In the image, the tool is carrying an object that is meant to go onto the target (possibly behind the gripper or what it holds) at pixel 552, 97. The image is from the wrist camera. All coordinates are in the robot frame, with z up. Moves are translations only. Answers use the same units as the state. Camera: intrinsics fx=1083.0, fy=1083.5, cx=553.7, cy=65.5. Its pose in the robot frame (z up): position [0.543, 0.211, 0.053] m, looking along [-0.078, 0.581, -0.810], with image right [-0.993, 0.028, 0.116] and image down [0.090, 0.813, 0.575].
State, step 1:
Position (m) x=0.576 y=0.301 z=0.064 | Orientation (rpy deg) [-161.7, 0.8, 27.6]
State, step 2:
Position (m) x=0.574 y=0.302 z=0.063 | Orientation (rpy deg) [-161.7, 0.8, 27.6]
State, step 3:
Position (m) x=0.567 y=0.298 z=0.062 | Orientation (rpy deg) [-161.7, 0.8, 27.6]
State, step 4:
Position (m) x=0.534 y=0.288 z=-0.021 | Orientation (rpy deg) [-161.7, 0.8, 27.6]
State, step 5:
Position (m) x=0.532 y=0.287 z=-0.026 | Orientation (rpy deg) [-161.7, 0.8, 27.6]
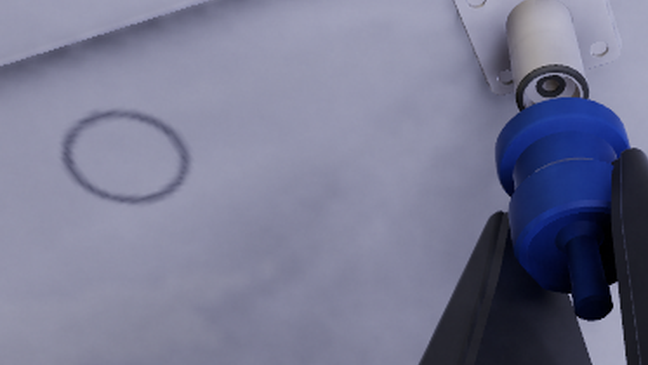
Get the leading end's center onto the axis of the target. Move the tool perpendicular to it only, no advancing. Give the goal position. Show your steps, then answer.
Now at x=0.532 y=0.287 z=-0.026
Move by x=0.000 y=0.002 z=0.000
x: 0.532 + 0.000 = 0.532
y: 0.287 + 0.002 = 0.289
z: -0.026 + 0.000 = -0.026
Final answer: x=0.532 y=0.289 z=-0.026
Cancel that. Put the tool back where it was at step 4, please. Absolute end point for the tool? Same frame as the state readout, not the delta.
x=0.534 y=0.288 z=-0.021
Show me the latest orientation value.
[-161.7, 0.8, 27.6]
